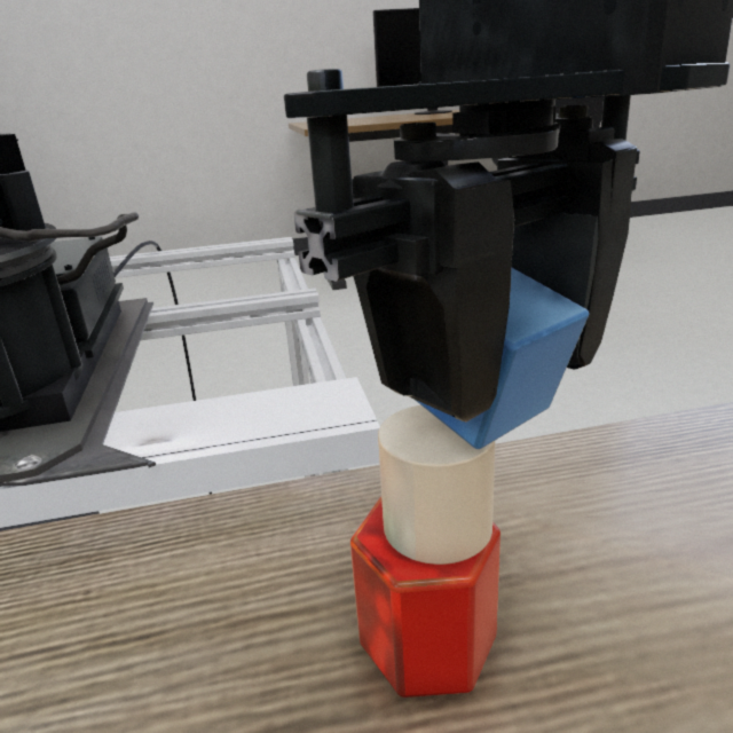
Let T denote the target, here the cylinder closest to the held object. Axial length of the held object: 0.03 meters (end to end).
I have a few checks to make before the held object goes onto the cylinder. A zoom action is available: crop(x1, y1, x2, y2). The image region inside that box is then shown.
crop(300, 290, 630, 620)
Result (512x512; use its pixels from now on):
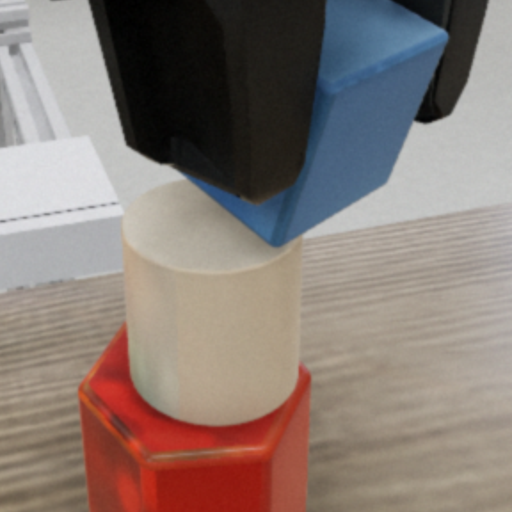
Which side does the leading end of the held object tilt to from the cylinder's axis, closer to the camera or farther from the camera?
farther
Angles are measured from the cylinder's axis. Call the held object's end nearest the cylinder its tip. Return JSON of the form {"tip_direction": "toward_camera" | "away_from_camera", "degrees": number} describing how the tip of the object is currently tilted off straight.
{"tip_direction": "away_from_camera", "degrees": 10.8}
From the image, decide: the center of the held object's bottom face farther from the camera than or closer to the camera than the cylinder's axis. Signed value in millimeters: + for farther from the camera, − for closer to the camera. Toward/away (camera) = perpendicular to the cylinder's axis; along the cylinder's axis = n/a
9.6
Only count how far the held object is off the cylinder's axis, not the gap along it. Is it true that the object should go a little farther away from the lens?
No
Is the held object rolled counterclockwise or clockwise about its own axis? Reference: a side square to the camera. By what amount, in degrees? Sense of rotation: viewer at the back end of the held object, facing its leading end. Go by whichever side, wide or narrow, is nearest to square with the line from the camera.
30.3° clockwise
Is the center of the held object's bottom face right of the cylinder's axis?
yes
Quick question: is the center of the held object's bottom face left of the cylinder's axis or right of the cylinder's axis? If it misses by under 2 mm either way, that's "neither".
right
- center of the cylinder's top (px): (210, 218)
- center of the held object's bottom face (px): (268, 166)
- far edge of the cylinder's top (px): (213, 175)
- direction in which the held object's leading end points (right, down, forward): [-0.14, 0.79, 0.60]
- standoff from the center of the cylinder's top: 4.3 mm
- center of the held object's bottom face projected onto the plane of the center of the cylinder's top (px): (267, 189)
